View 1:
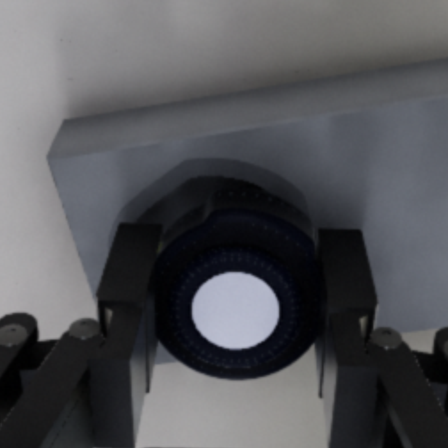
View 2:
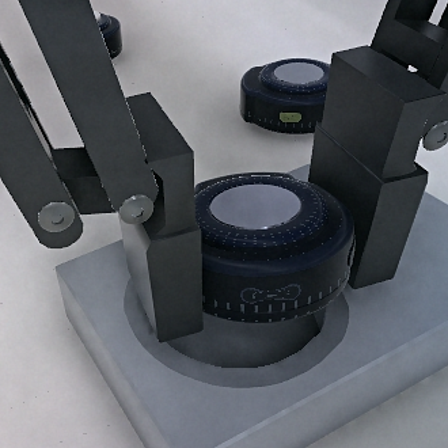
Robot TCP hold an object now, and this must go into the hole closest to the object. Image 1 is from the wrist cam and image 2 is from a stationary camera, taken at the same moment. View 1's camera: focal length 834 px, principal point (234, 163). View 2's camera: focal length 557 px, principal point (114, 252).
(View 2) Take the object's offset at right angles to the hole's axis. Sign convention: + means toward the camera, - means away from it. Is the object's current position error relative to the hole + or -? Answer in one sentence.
The error is -.

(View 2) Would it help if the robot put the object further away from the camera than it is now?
No

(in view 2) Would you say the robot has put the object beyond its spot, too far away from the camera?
Yes

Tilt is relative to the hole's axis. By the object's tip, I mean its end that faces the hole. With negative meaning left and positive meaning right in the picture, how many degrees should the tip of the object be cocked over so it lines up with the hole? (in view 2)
-4.4°

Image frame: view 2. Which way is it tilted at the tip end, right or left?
right

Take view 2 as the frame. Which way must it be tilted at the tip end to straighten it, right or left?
left

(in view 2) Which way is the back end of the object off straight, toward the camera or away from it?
Away from the camera, by 7.4°.

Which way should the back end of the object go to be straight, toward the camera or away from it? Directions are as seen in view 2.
Toward the camera, by 7.4°.

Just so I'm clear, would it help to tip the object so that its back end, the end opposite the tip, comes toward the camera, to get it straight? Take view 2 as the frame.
Yes

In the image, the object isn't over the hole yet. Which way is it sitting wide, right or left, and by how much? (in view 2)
Right, 3.6 mm

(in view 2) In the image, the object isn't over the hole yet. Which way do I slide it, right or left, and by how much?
Left, 3.6 mm
